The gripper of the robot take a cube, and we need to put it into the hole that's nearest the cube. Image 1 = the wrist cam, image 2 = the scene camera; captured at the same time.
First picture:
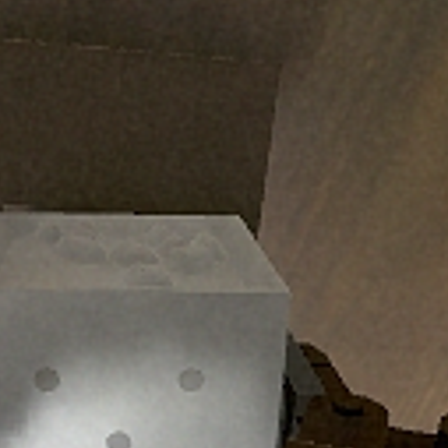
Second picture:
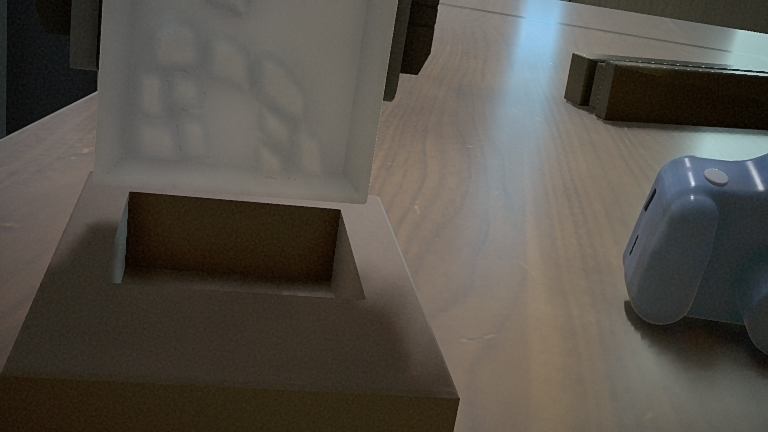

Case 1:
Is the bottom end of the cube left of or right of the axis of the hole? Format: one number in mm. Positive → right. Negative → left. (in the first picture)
4.4
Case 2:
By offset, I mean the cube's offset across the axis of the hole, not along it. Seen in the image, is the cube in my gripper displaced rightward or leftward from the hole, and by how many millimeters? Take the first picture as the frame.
Rightward, 4.4 mm
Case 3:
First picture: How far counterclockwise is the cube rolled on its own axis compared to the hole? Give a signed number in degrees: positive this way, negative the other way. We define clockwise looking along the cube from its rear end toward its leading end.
3.3
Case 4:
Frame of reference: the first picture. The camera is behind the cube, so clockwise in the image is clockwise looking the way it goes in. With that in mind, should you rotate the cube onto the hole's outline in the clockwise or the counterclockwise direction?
Rotate it in the clockwise direction.
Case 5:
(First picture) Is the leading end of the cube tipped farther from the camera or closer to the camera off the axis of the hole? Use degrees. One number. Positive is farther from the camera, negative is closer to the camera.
-0.7
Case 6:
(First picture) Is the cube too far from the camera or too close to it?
Too close to the camera, by 4.7 mm.
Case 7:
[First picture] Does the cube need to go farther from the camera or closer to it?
Farther from the camera, by 4.7 mm.
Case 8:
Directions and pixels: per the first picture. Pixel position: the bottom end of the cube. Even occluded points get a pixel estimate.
[117, 328]
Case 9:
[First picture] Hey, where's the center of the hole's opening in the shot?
[98, 316]
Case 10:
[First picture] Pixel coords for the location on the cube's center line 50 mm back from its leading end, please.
[118, 436]
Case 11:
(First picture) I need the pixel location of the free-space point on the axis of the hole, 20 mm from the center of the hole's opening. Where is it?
[98, 344]
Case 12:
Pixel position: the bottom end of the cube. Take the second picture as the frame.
[227, 155]
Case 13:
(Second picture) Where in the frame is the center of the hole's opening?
[237, 240]
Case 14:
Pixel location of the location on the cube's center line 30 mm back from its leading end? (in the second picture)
[241, 18]
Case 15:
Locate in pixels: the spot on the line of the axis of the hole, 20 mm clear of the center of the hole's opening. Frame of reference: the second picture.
[245, 159]
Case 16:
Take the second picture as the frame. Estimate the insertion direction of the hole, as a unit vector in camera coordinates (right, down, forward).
[-0.14, 0.93, 0.34]
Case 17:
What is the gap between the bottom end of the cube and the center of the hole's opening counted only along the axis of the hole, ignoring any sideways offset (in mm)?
22.2 mm
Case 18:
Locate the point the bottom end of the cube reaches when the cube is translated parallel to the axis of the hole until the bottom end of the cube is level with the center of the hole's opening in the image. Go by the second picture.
[219, 247]
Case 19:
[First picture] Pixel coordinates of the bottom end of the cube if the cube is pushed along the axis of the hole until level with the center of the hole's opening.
[115, 298]
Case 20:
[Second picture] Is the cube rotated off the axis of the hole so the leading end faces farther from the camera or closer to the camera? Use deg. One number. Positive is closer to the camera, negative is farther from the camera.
0.8
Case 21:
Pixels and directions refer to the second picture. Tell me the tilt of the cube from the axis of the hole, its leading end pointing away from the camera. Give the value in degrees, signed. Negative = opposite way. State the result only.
-0.8
